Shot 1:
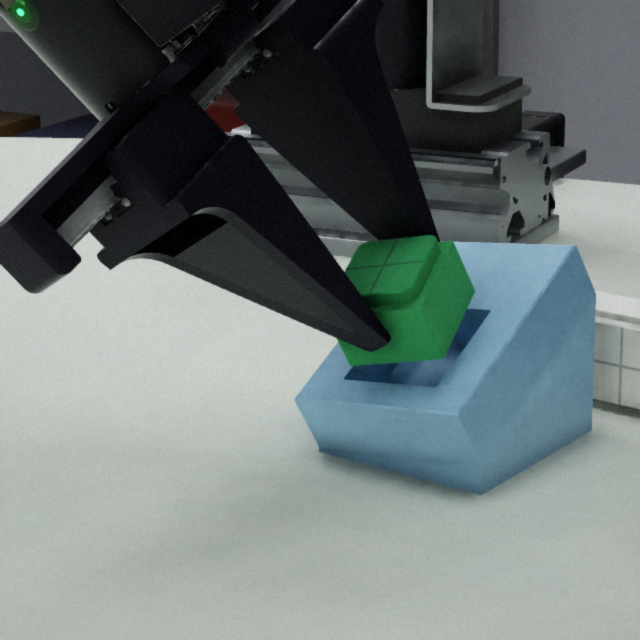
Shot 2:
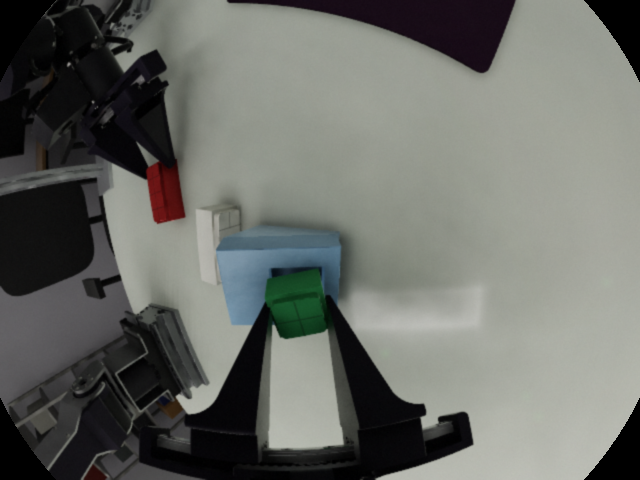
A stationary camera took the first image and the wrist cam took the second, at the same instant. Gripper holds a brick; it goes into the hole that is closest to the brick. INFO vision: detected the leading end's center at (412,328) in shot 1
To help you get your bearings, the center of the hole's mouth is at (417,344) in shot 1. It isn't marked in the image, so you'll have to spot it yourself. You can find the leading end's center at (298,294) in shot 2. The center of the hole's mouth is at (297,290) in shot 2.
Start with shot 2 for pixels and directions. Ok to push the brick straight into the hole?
Not yet. Twist the brick 11° clockwise, as seen from its back end. Shift the brick 1.7 mm away from the camera. Then push it straight in.
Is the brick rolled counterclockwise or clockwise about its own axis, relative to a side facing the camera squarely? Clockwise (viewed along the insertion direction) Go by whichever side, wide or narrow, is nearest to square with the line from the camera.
Counterclockwise
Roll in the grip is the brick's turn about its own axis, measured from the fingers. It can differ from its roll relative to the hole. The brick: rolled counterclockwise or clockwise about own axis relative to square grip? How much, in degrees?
Counterclockwise, 13°
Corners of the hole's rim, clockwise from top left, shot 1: (399,304), (491,309), (436,387), (342,379)
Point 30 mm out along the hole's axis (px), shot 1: (380,267)
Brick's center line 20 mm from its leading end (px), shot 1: (388,276)
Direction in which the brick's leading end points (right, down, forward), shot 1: [0.38, 0.76, 0.52]
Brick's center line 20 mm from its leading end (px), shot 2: (299,315)
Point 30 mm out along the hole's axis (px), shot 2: (299,321)
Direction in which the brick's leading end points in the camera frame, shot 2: [-0.10, -0.39, 0.92]
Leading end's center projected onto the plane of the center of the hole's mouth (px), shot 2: (297,288)
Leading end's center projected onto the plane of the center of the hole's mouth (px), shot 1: (421,345)
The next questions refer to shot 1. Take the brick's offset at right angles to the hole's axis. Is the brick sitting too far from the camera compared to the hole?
No
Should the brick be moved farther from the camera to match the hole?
Yes
